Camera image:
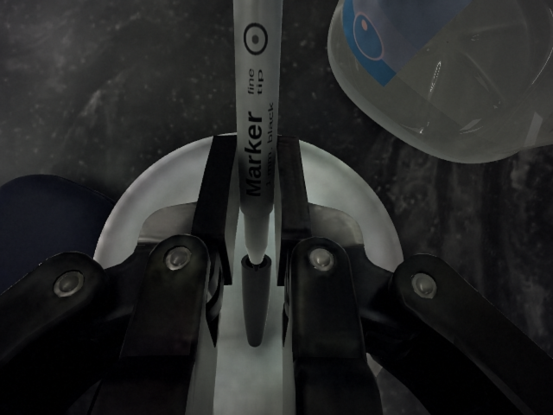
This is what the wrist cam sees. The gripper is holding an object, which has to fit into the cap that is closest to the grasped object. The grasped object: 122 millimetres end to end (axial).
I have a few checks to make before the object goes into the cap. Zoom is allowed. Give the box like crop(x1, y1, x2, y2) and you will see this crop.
crop(180, 190, 310, 320)
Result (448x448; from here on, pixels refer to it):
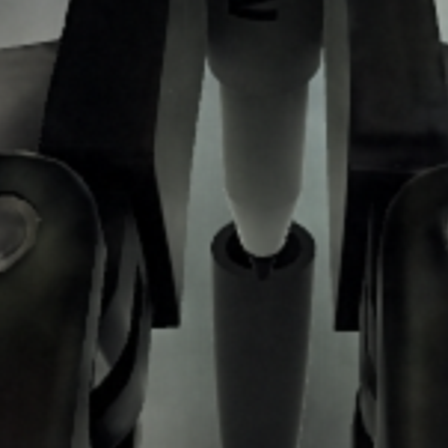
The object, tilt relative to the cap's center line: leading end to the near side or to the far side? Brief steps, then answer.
Leading end at (262, 277)
30 mm back along its center line: (263, 92)
If it were straight, that would be at (267, 44)
The difference has a component of 38.7 px to the near side
At about 4.87 px/mm, that's 38.7 / 4.87 = 7.9 mm
Its rear end leans asin(7.9 / 30) = 15° that way, so its leading end points to the far side
Answer: Far side
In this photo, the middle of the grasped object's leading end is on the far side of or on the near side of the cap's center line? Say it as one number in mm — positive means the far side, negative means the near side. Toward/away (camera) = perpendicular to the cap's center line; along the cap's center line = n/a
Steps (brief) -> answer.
Leading end at (262, 277), cap at (263, 246)
Gap along the axis ≈ 3.0 mm
Pushed straight in, it lands at (262, 298)
Its miss has a component of 51.6 px to the near side
Scale that way ≈ 5.34 px/mm
Offset = 51.6 / 5.34 = 9.7 mm
Answer: -9.7
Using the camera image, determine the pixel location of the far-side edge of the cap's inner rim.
(263, 223)
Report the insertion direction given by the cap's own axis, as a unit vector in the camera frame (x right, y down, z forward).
[-0.04, 0.88, 0.48]
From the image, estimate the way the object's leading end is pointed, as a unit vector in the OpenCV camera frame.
[-0.04, 0.72, 0.69]
